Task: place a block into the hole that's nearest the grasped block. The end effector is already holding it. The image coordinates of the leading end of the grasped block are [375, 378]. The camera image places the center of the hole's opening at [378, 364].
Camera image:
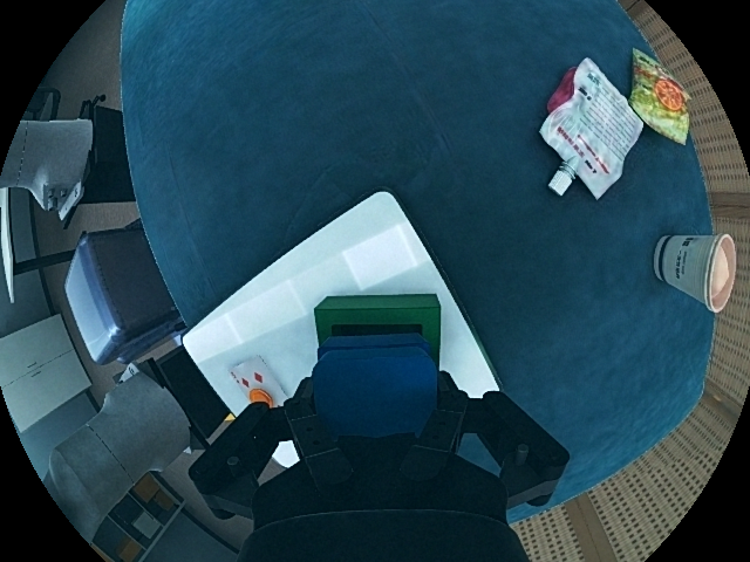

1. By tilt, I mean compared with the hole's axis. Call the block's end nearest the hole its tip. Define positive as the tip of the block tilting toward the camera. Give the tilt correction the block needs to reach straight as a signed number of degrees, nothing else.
16

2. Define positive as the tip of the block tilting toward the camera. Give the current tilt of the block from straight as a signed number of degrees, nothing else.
-16

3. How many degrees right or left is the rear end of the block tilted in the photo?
4° right.
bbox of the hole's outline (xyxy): [330, 323, 422, 399]
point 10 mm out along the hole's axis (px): [376, 371]
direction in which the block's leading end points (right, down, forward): [0.00, 0.03, 1.00]
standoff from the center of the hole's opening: 18 mm
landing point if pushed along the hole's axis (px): [378, 365]
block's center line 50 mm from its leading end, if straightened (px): [364, 426]
